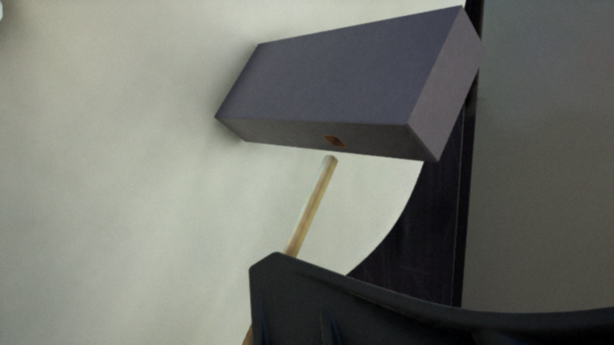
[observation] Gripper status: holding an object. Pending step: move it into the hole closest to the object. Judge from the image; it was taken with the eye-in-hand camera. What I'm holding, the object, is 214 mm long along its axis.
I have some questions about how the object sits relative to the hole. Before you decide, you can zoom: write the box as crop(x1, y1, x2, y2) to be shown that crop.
crop(280, 80, 400, 200)
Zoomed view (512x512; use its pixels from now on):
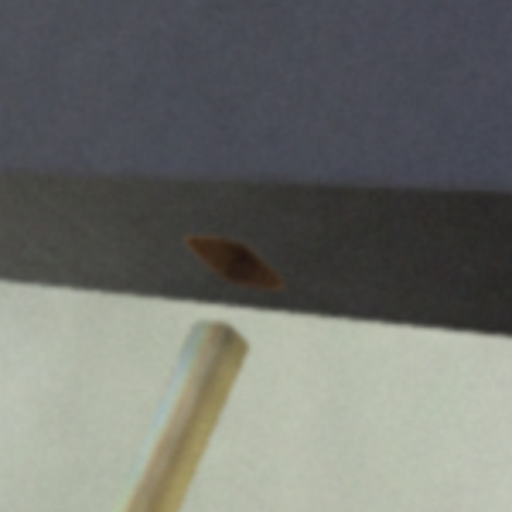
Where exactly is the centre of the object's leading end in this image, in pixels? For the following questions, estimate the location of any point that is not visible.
(222, 333)
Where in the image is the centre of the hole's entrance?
(234, 262)
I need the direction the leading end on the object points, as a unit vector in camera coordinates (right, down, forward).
[0.39, -0.86, 0.33]
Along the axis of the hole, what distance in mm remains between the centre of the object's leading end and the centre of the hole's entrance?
6 mm
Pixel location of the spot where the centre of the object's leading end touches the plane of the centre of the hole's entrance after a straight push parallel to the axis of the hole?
(250, 278)
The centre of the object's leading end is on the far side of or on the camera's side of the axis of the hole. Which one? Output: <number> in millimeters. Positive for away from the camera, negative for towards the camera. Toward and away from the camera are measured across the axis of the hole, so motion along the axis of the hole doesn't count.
2
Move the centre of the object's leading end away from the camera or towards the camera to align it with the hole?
towards
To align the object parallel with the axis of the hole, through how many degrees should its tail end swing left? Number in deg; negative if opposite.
3.1
